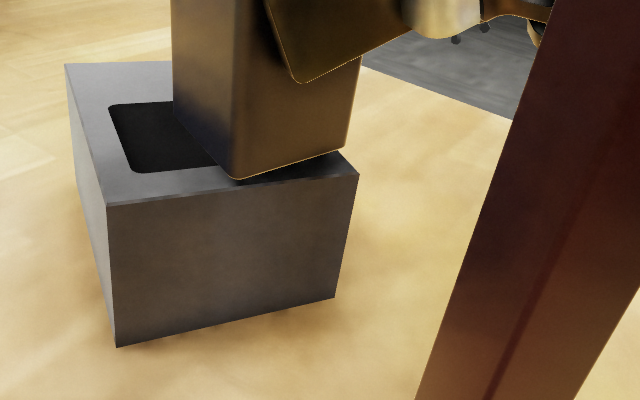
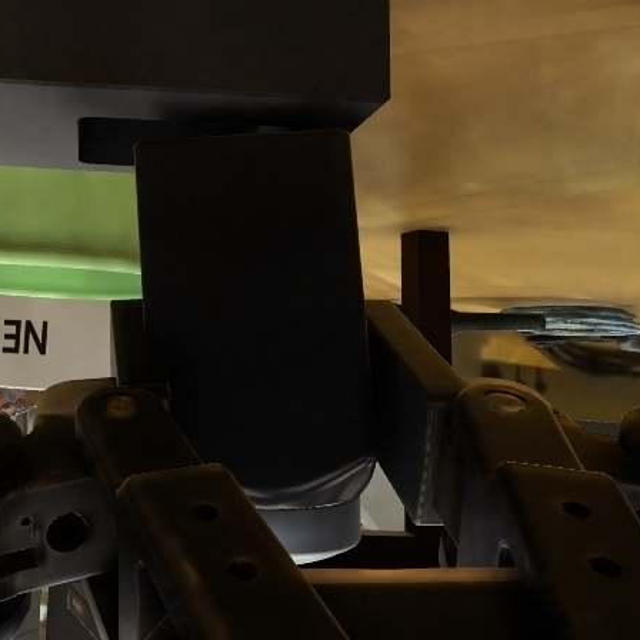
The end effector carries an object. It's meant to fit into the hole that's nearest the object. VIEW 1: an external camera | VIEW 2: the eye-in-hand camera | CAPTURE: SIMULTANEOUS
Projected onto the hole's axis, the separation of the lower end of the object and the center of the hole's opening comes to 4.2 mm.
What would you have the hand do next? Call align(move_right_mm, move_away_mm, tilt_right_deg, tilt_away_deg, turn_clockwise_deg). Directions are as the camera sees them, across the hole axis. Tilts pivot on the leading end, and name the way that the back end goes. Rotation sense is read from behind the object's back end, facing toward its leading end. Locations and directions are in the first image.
align(-18.3, 4.7, 2, 5, 11)

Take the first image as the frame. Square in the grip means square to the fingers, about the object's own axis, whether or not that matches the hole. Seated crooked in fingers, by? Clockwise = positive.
-11°

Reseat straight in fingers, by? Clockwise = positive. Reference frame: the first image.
+11°
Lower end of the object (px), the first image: (259, 129)
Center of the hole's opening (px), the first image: (191, 130)
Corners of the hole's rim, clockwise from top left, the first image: (106, 104), (235, 97), (282, 158), (132, 174)
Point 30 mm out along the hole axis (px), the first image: (193, 22)
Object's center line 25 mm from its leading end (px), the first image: (264, 43)
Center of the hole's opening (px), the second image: (175, 147)
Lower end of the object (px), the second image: (240, 152)
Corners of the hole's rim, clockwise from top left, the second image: (77, 115), (295, 127), (255, 172), (78, 163)
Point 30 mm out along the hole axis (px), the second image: (169, 296)
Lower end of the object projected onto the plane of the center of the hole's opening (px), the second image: (241, 130)
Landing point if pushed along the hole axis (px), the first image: (257, 143)
